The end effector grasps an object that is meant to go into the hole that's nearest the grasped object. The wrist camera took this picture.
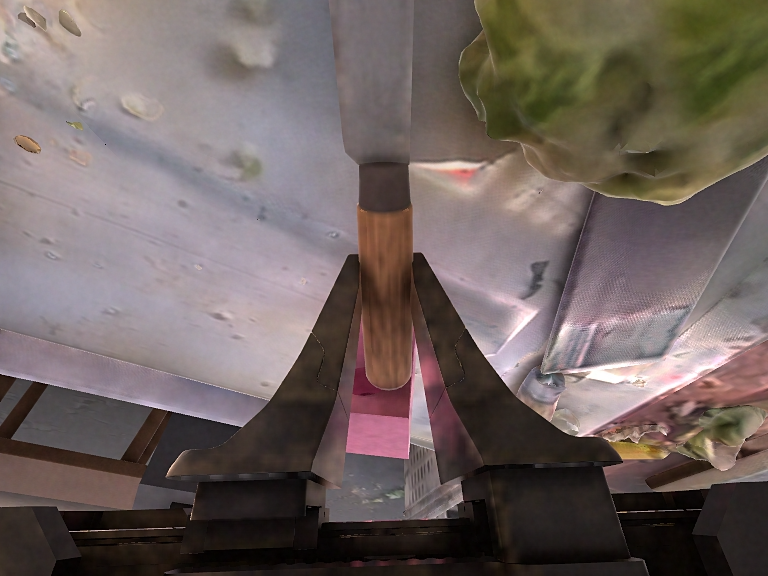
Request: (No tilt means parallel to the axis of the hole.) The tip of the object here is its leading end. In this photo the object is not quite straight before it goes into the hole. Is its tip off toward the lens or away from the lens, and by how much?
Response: Away from the lens, 5°
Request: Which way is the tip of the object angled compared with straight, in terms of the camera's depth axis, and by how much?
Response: Away from the camera, 5°
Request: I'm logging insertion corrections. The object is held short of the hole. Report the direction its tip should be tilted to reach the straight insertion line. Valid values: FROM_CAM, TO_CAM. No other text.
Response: TO_CAM
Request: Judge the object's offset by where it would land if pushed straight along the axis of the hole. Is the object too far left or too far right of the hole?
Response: right
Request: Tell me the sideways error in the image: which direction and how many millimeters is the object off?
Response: Right, 11.7 mm
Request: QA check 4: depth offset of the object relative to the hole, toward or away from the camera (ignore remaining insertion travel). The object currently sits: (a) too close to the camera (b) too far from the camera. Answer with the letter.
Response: a
